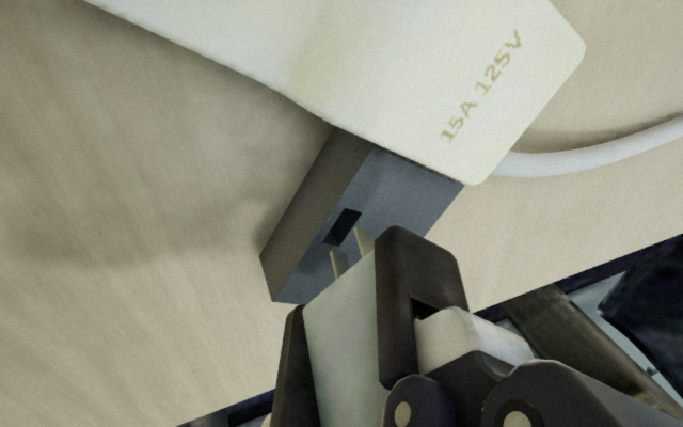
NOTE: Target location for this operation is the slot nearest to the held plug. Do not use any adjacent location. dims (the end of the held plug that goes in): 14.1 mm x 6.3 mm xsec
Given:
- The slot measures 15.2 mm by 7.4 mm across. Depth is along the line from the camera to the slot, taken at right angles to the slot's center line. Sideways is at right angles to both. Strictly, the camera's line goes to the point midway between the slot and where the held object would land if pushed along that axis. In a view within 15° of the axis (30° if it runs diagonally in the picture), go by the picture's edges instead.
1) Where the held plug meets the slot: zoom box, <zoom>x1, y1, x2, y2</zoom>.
<zoom>280, 150, 490, 360</zoom>
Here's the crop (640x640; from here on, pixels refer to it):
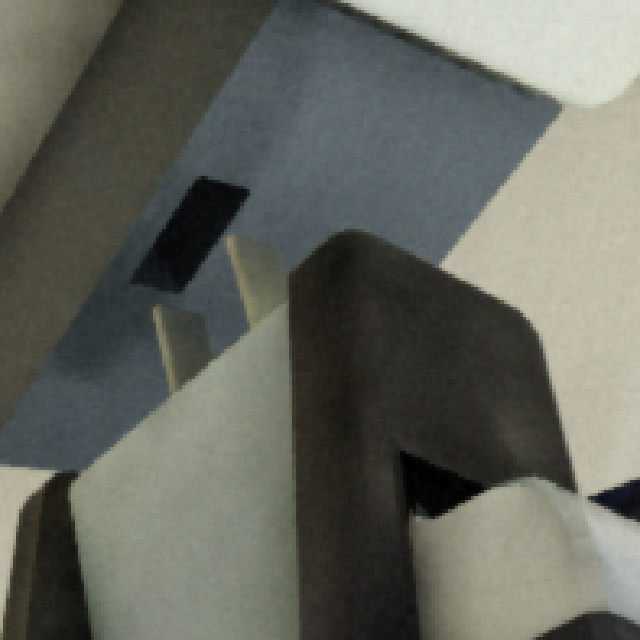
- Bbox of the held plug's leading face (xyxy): [150, 231, 278, 319]

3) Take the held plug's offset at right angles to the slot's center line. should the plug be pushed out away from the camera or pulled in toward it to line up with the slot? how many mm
pushed out away from the camera, 1 mm

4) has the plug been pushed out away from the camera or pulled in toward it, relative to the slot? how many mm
pulled in toward the camera, 1 mm
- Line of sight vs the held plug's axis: 56°

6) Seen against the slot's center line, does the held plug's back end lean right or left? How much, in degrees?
Left, 12°
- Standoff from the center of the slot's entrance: 8 mm
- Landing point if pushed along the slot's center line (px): (187, 231)
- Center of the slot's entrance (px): (189, 237)

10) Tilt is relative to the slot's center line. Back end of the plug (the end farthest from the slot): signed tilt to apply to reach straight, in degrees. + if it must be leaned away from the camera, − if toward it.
-7°

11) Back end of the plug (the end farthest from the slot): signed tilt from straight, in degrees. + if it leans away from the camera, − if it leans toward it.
7°
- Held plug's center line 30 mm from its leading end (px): (285, 558)
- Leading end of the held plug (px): (213, 277)
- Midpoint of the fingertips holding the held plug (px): (257, 404)
